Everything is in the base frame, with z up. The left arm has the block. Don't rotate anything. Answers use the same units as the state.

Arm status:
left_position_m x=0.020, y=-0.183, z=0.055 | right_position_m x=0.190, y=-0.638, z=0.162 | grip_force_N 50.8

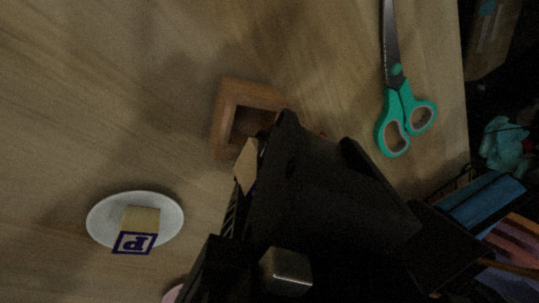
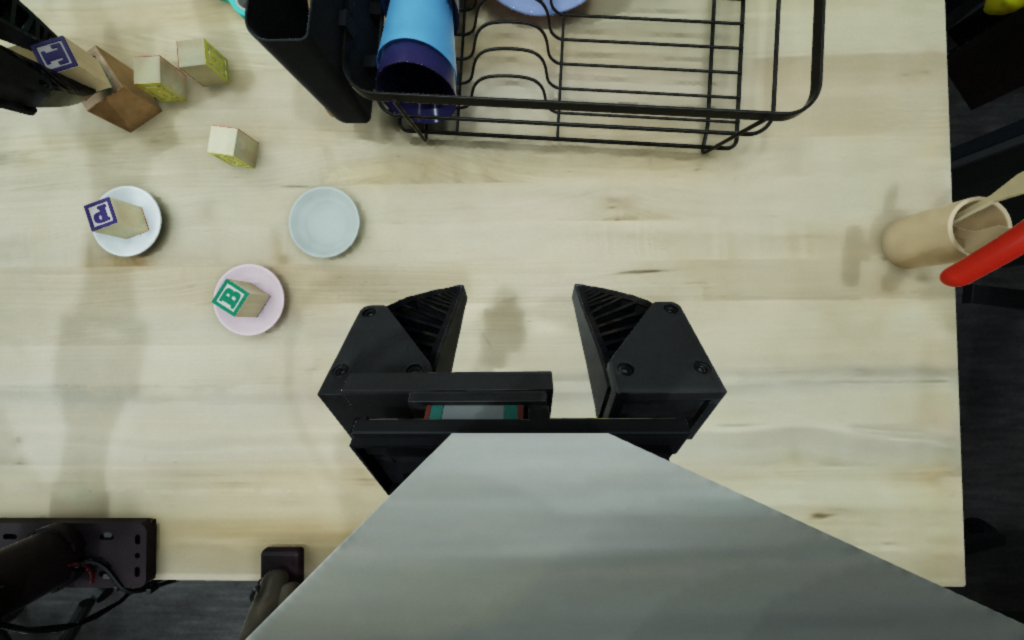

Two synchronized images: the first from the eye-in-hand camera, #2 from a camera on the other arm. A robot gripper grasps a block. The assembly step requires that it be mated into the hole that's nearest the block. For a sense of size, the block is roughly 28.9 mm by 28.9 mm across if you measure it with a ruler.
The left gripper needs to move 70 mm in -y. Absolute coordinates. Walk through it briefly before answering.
Now at x=0.020, y=-0.183, z=0.055
Move by x=0.000, y=-0.070, z=0.000
x: 0.020 + 0.000 = 0.020
y: -0.183 - 0.070 = -0.253
z: 0.055 + 0.000 = 0.055
So: x=0.020, y=-0.253, z=0.055

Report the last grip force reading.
50.8 N
